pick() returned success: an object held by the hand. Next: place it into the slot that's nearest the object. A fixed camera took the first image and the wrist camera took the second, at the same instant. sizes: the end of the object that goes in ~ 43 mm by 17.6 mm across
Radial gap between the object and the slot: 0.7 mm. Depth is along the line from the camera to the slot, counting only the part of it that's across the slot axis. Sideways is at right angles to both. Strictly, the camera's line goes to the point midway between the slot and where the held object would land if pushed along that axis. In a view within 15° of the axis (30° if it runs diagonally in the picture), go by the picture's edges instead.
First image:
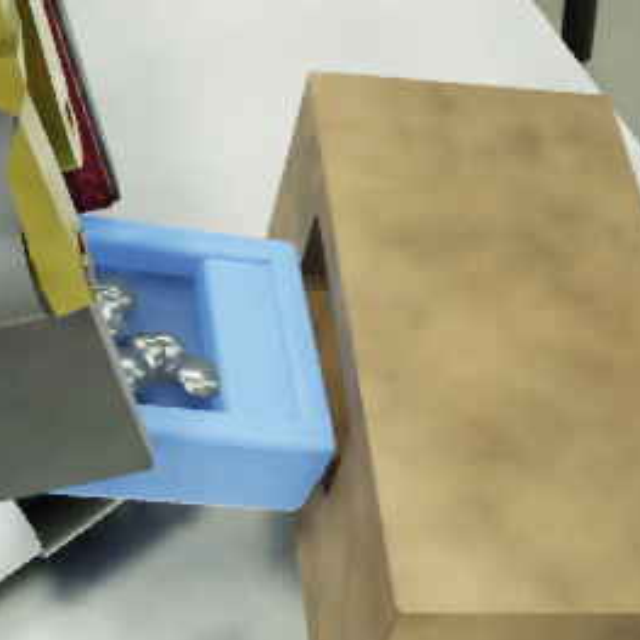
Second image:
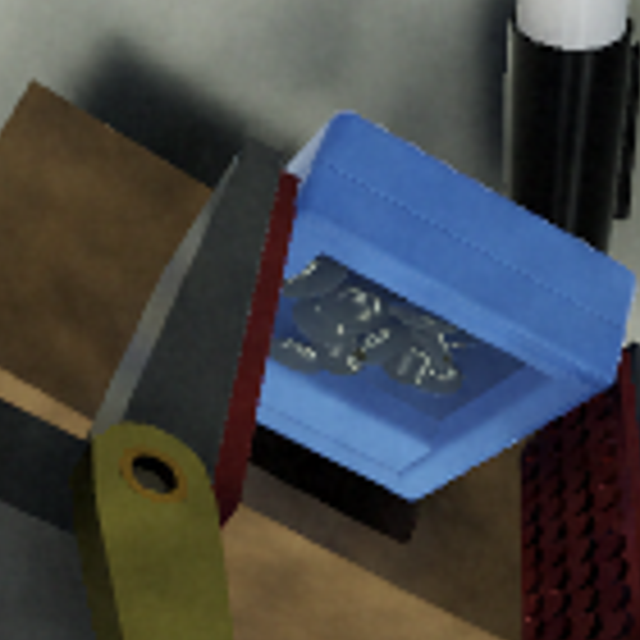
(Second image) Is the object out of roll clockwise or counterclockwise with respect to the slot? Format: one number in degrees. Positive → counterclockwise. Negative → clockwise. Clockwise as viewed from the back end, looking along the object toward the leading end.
1
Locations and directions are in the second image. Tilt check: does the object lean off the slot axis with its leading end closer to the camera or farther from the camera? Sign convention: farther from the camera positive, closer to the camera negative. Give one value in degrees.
8
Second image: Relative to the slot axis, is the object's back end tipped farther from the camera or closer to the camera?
closer
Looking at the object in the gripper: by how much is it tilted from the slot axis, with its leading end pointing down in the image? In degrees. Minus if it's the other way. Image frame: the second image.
-1
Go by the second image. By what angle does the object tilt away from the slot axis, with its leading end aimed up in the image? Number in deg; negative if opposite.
1
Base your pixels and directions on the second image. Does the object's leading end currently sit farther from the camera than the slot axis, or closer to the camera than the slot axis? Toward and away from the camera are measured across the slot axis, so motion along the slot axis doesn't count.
farther
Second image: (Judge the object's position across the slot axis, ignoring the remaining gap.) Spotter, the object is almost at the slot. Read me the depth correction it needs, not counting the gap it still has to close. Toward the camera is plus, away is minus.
+3 mm
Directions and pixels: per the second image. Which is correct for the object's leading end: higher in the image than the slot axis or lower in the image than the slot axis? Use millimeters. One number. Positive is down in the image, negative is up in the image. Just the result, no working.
-3
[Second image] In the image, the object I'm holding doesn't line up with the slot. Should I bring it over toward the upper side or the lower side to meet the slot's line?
lower
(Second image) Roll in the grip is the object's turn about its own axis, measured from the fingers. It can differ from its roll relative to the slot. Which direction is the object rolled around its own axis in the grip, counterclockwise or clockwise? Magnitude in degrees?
1° clockwise
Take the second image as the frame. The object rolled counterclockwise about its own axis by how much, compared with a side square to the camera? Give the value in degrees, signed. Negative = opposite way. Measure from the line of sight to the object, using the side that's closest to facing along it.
27
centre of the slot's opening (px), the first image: (320, 352)
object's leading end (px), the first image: (300, 374)
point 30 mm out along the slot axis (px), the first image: (128, 344)
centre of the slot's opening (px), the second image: (294, 423)
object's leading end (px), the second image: (301, 389)
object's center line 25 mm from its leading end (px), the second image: (375, 330)
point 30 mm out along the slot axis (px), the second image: (399, 332)
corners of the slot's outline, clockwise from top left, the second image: (181, 295), (438, 443), (408, 549), (136, 399)
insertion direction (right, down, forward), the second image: [-0.55, 0.51, 0.66]
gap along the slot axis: 3 mm
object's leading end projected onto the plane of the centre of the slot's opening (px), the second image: (293, 397)
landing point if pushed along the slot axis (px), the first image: (317, 375)
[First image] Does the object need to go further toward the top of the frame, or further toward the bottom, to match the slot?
Further toward the top
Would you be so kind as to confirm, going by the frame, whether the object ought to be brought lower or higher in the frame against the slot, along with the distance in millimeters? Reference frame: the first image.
Higher, 4 mm
